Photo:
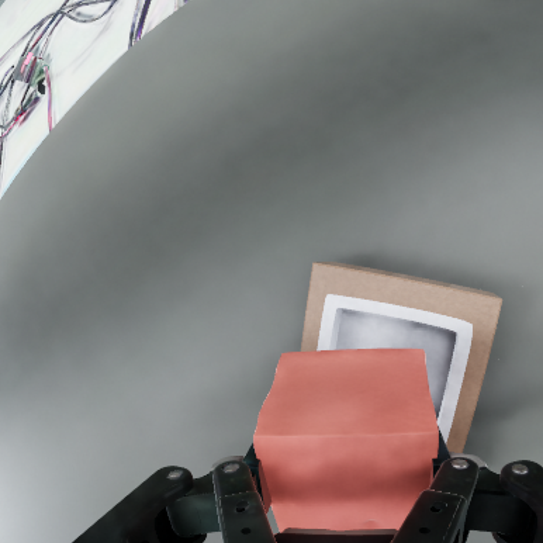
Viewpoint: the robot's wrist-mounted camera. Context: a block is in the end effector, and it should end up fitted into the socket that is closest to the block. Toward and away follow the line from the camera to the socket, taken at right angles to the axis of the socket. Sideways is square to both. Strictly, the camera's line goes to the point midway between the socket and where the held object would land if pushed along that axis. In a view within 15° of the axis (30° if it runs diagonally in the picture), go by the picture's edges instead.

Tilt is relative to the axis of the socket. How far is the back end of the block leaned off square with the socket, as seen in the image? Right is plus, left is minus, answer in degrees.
15.3°
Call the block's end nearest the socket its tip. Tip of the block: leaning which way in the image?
Left
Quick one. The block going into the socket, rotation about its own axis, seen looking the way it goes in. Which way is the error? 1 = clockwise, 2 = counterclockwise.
2
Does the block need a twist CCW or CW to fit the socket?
It needs a 10.2° twist CW.
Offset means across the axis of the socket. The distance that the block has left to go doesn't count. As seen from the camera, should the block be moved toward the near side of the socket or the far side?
near
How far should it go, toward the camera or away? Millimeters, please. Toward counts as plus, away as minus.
+11 mm
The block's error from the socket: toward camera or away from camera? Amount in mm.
Away from camera, 11 mm.
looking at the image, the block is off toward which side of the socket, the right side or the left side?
the left side
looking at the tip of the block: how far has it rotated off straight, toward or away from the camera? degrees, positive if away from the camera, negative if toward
-7.7°
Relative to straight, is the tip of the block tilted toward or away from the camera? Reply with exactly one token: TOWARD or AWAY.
TOWARD
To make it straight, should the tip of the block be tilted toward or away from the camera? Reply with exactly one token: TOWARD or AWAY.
AWAY
